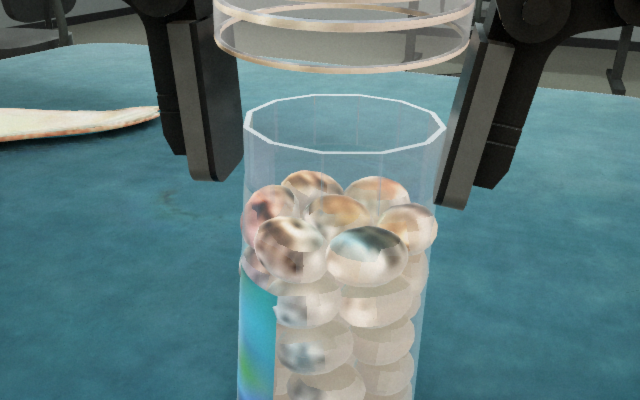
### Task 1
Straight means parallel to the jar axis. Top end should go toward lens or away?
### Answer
away

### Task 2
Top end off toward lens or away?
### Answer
toward

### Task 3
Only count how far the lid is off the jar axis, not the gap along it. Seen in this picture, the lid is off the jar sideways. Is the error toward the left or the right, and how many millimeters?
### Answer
Toward the left, 1.2 mm

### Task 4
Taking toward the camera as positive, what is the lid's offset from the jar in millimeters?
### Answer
4.7 mm

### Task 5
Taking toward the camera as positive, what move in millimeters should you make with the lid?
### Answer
-4.7 mm
